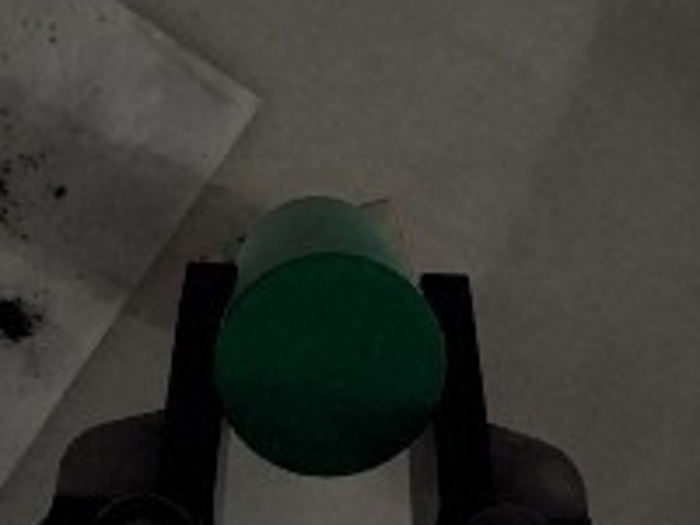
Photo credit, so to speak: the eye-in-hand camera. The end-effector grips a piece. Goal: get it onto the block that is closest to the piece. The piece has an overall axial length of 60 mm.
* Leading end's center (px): (315, 275)
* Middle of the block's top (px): (337, 294)
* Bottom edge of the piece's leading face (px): (315, 353)
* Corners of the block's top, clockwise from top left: (238, 236), (392, 196), (432, 348), (280, 394)
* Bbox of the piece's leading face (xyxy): [236, 195, 394, 352]
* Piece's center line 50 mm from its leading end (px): (328, 355)
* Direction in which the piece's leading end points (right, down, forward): [-0.03, -0.01, 1.00]

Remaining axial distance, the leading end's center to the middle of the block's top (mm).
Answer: Can't tell exactly from nearly end-on: about 1 to 21 mm. A look from the side would help.
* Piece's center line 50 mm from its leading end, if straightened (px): (396, 273)
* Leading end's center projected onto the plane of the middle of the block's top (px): (309, 275)

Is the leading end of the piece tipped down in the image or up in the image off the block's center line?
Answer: Up

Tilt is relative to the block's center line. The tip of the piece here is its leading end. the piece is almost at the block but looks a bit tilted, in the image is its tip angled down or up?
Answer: its tip is angled up.

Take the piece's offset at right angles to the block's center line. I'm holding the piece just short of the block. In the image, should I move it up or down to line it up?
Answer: down

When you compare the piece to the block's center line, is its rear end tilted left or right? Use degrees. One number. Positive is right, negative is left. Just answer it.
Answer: -10

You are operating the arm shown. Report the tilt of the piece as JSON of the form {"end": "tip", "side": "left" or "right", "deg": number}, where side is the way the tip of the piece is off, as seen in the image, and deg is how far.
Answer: {"end": "tip", "side": "right", "deg": 10}

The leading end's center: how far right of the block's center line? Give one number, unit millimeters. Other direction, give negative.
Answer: -5.3
